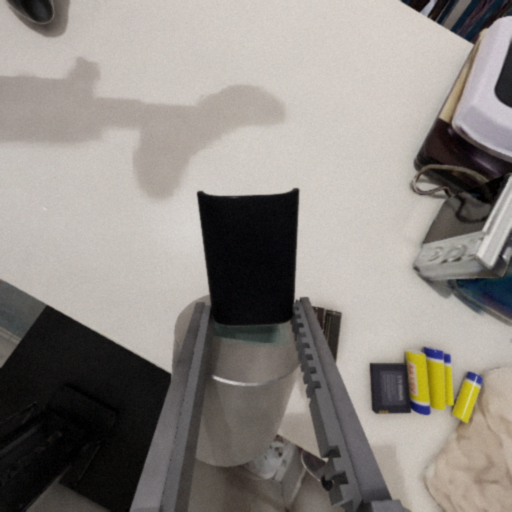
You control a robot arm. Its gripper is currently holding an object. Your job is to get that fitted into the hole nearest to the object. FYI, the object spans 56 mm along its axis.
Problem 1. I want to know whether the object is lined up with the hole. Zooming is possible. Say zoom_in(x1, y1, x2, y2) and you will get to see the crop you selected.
zoom_in(110, 120, 390, 400)
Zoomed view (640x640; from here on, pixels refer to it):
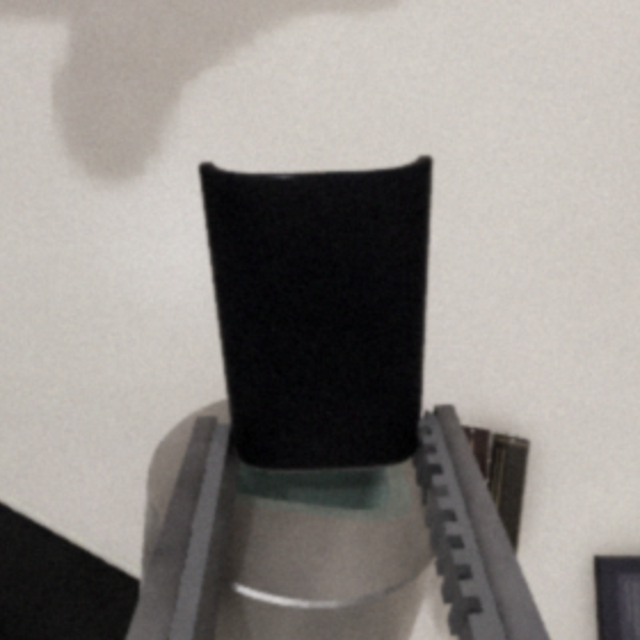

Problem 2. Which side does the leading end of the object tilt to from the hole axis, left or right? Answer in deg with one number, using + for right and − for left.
12.1

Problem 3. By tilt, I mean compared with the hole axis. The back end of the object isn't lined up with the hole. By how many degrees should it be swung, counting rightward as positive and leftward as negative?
+12.1°

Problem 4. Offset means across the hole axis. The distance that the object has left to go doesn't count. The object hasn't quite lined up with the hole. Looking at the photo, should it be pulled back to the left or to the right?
It should be pulled back to the left.

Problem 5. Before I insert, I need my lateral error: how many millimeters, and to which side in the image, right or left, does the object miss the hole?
4.2 mm, right

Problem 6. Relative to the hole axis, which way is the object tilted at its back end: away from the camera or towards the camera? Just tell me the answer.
Towards

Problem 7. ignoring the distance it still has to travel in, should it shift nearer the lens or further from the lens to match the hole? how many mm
further from the lens, 7.1 mm
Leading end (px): (327, 450)
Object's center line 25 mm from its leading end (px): (323, 336)
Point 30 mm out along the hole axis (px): (328, 346)
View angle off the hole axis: 51.8°
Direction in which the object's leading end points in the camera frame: [0.03, 0.94, 0.34]
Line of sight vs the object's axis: 52.8°

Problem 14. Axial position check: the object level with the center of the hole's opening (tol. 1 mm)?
No
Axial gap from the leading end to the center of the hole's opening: 10.7 mm
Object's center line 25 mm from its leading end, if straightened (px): (352, 337)
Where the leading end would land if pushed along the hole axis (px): (318, 492)
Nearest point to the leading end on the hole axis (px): (312, 426)
